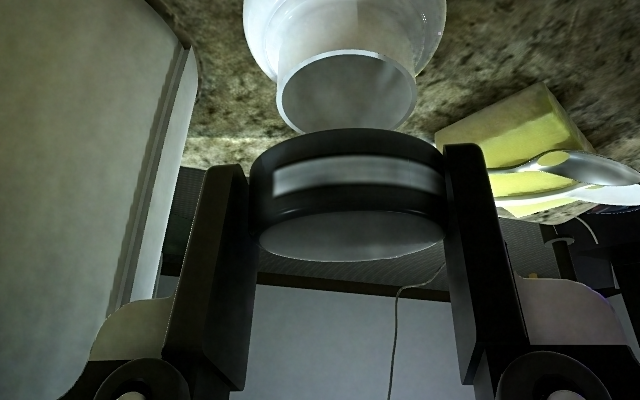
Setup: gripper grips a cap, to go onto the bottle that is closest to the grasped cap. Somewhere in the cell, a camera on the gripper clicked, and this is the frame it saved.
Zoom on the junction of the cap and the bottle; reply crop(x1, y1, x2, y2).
crop(140, 10, 470, 340)
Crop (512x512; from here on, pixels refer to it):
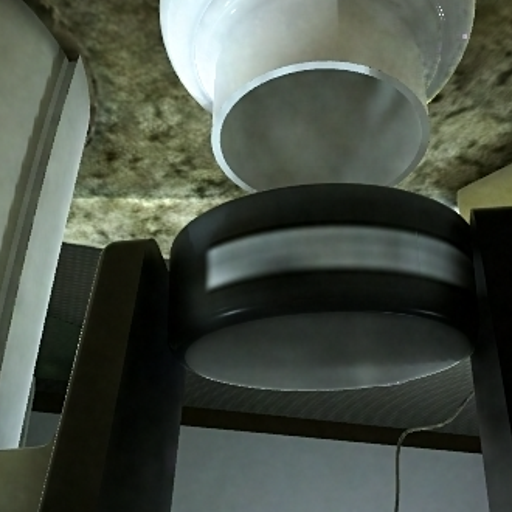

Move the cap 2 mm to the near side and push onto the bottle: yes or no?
No. Tilt the cap's back end 7° to the near side, pivoting on its leading end. Then make that move, and slide it straight on.
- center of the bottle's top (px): [320, 144]
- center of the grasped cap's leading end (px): [320, 256]
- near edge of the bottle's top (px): [317, 60]
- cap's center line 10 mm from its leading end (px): [323, 326]
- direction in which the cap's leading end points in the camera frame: [-0.02, -0.93, 0.36]

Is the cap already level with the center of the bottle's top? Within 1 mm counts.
no
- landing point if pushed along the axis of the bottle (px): [317, 151]
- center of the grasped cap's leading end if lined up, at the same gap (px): [323, 250]
